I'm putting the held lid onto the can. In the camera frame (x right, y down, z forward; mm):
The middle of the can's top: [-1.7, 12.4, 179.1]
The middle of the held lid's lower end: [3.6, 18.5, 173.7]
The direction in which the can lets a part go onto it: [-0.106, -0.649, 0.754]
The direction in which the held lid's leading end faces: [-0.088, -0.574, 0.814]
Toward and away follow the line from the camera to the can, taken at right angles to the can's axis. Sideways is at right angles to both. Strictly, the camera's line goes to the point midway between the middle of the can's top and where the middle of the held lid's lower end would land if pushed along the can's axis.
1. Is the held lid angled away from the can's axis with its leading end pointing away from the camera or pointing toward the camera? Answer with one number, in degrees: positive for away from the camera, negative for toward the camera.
6

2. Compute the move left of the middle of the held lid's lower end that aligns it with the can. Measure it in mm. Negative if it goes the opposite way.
4

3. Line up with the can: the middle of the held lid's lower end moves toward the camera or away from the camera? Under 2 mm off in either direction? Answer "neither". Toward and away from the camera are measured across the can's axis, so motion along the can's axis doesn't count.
neither

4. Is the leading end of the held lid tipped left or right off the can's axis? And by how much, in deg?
0 degrees
